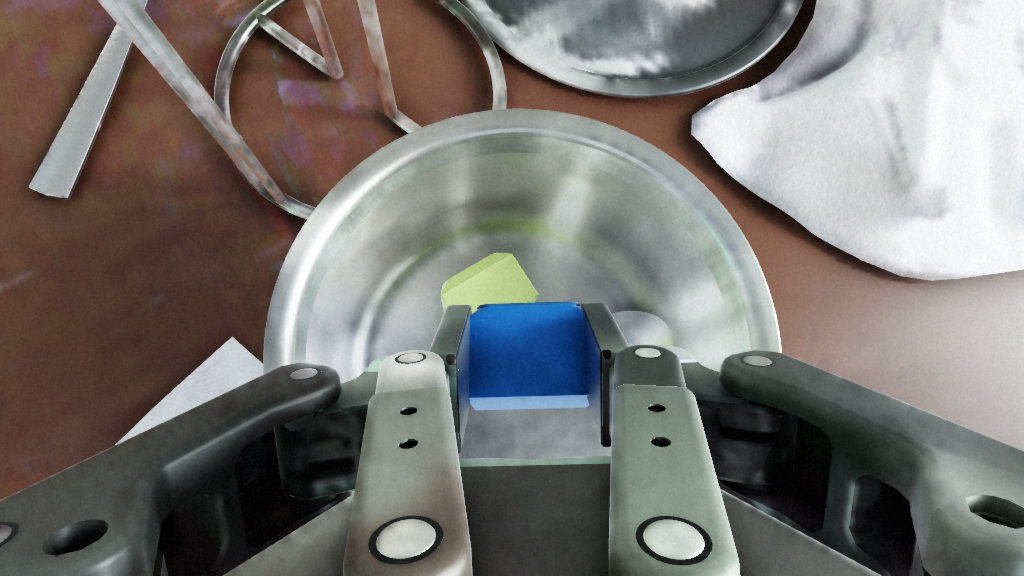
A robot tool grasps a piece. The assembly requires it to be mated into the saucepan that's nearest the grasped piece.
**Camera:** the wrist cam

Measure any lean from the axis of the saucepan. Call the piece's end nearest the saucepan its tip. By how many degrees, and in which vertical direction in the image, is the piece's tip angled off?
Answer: 2° down
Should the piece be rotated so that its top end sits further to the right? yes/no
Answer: yes
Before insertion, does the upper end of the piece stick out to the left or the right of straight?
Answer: left
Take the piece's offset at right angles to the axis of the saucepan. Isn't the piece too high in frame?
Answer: No
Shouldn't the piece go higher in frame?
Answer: Yes
